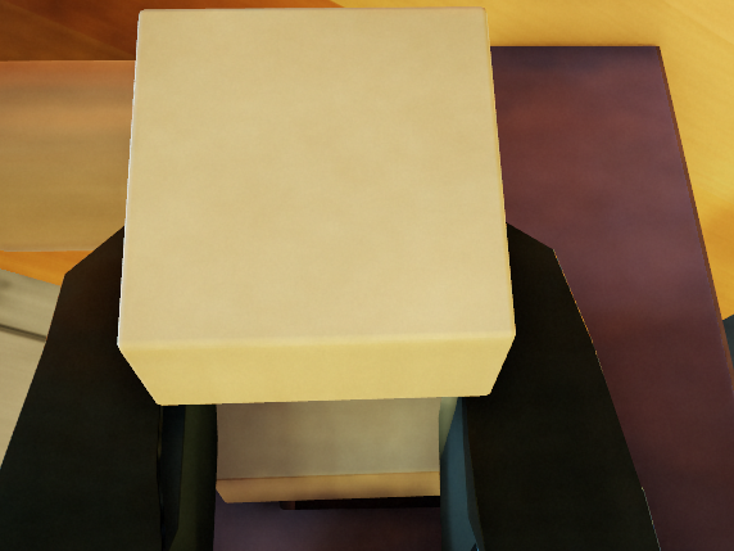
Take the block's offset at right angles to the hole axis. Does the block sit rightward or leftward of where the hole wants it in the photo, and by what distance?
Leftward, 7.6 mm
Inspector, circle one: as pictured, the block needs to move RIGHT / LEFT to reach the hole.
Right
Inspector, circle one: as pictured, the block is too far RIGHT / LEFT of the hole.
Left
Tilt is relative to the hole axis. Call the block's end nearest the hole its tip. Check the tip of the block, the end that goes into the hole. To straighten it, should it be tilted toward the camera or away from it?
Toward the camera
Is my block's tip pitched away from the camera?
Yes.
